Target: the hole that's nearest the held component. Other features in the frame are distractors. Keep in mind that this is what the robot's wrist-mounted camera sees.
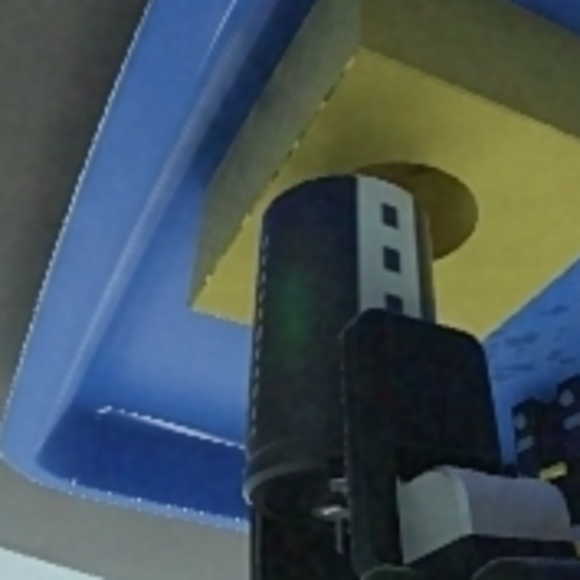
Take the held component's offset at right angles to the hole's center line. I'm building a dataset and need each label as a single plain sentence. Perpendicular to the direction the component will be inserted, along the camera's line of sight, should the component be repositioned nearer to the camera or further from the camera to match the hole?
It should be repositioned further from the camera.
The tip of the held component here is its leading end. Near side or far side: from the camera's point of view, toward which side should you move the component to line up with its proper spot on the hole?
Far side
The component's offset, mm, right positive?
-9.6 mm
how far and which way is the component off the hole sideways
9.6 mm left
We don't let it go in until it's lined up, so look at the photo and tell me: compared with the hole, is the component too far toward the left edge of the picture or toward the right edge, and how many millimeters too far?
Toward the left edge, 9.6 mm
